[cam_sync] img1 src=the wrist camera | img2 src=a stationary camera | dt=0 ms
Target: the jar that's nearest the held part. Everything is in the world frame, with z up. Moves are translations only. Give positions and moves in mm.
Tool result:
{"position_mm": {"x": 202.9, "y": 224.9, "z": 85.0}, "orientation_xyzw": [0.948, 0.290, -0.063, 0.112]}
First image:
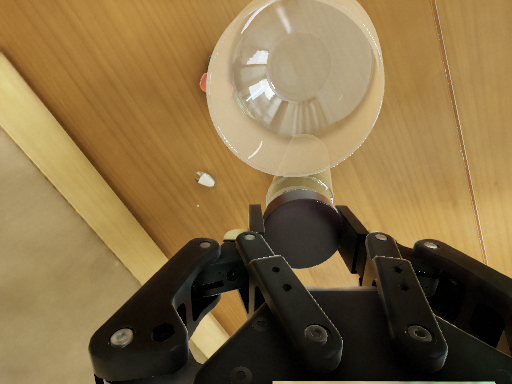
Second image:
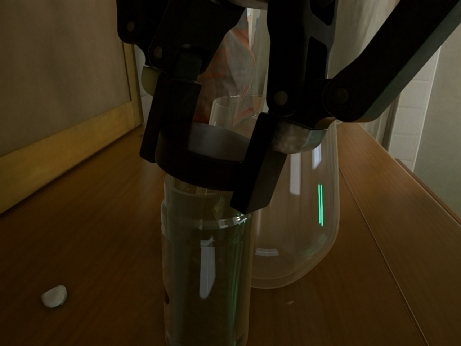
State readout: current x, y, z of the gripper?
{"x": 202.9, "y": 224.9, "z": 85.0}
